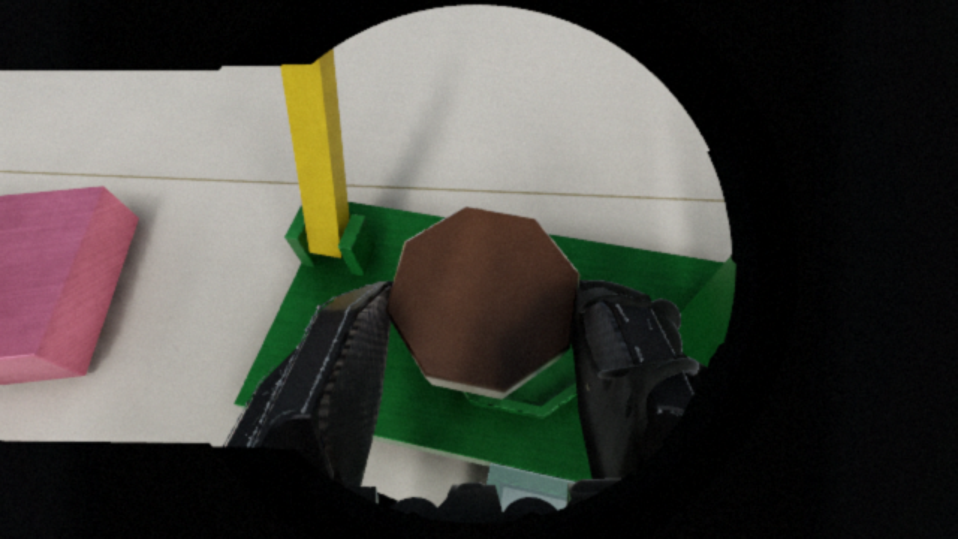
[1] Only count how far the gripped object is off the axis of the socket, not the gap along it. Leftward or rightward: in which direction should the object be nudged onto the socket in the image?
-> Rightward

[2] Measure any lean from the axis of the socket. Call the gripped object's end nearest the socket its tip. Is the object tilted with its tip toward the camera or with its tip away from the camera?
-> It's tilted 9.9° with its tip away from the camera.

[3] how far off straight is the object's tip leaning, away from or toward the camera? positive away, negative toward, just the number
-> +9.9°

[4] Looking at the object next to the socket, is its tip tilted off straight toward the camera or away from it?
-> Its tip is tilted off away from the camera.

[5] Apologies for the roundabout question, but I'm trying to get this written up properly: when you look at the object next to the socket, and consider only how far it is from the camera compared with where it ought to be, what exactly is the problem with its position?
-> It's too close to the camera

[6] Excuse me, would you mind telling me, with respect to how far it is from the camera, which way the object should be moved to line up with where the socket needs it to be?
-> Farther from the camera

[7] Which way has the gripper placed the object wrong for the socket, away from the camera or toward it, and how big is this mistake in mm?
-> Toward the camera, 7 mm.
